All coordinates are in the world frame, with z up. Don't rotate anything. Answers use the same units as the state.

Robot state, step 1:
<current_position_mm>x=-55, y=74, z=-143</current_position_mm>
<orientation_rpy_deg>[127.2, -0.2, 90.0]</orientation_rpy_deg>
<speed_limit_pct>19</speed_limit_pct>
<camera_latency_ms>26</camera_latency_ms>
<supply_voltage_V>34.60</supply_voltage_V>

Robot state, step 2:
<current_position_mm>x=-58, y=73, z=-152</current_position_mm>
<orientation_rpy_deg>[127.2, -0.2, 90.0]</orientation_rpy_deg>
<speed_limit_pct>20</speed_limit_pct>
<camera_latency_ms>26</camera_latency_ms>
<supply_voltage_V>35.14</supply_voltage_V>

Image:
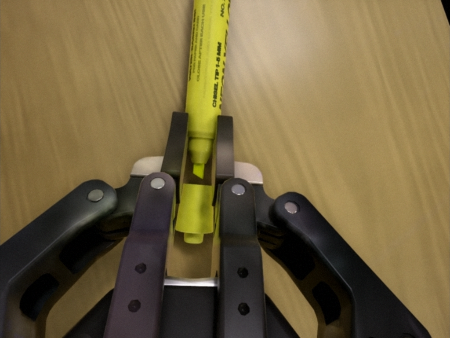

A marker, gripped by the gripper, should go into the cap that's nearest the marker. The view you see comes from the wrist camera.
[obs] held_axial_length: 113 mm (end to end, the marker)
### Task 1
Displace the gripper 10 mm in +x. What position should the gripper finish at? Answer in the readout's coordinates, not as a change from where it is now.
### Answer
x=-48, y=73, z=-152
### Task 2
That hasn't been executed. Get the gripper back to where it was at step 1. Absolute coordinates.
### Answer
x=-55, y=74, z=-143
